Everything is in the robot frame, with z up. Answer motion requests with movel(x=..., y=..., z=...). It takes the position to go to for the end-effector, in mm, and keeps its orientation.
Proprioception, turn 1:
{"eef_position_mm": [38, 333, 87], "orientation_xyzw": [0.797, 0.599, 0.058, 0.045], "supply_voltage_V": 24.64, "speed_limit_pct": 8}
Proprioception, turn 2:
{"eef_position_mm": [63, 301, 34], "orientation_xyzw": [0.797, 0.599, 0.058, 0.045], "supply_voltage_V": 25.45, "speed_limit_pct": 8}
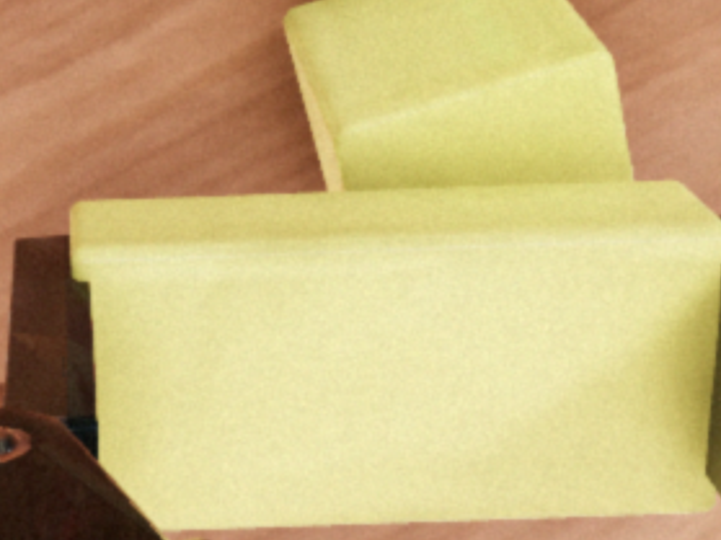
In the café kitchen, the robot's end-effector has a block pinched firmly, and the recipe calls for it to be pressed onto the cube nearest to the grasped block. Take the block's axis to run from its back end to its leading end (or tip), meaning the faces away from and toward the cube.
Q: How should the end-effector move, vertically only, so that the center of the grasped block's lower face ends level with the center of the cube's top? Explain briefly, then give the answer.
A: Now at [63, 301, 34]
Move by [0, 0, -6]
x: 63 + 0 = 63
y: 301 + 0 = 301
z: 34 - 6 = 28
Final answer: movel(x=63, y=301, z=28)

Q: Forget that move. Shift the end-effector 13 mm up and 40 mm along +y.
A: movel(x=63, y=341, z=47)

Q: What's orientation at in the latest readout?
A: [0.797, 0.599, 0.058, 0.045]
